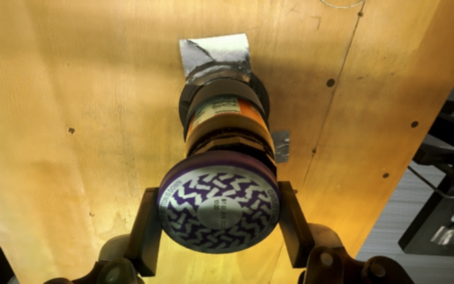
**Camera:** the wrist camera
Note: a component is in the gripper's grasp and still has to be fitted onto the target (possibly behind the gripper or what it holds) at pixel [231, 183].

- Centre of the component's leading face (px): [219, 201]
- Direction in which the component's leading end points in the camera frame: [-0.04, -0.48, 0.88]
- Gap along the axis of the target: 21 mm
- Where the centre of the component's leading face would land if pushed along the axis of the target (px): [219, 178]
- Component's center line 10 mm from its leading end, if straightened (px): [219, 215]

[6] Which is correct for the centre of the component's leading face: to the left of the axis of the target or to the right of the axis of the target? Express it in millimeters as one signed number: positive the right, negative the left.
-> -8

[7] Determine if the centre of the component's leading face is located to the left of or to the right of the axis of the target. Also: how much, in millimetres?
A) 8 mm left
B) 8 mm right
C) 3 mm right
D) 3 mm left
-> A

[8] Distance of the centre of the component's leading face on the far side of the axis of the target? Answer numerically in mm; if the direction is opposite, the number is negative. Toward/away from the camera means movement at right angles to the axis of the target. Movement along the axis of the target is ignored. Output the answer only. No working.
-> -5

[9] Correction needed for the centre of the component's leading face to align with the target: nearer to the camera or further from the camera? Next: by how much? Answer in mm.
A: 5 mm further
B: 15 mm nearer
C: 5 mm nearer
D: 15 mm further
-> A

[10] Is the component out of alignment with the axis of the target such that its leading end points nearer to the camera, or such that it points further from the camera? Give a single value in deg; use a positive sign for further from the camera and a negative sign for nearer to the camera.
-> -1

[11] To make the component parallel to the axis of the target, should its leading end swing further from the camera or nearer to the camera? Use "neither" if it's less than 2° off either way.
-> neither

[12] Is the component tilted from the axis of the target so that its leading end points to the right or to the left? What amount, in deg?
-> 0°
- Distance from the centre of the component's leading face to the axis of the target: 9 mm
